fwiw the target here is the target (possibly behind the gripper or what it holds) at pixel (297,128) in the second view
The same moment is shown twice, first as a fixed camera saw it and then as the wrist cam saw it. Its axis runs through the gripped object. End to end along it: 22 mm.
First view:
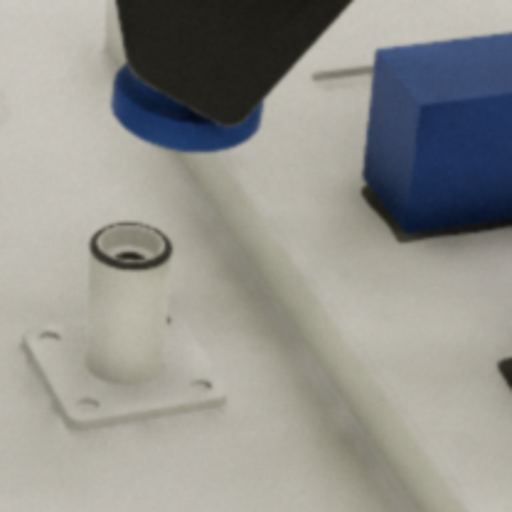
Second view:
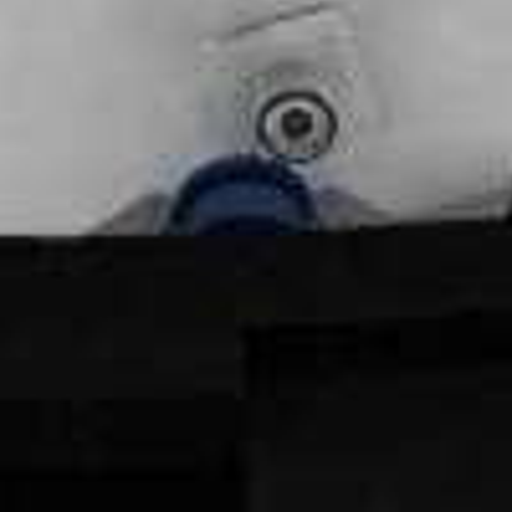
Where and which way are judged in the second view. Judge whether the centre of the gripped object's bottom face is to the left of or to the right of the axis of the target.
left
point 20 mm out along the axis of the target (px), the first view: (140, 73)
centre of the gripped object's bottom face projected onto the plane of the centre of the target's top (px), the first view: (174, 274)
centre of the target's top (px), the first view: (131, 243)
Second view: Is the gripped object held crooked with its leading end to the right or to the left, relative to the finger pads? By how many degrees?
Can't tell exactly from this view: somewhere between 18° left and 23° right. I'd look again from closer, or from another side.
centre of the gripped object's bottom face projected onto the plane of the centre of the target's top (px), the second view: (243, 165)
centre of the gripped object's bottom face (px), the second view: (244, 220)
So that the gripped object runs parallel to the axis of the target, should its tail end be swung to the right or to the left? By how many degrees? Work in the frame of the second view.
1° left
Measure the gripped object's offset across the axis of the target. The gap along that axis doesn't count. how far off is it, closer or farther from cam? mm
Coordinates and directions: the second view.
farther, 4 mm
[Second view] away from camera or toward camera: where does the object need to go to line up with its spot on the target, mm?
toward camera, 4 mm
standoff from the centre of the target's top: 19 mm
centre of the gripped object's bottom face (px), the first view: (185, 116)
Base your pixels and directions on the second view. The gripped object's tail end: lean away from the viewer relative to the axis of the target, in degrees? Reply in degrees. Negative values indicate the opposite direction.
+3
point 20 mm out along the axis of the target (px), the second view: (303, 184)
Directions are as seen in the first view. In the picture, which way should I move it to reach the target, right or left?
left
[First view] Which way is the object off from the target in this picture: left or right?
right
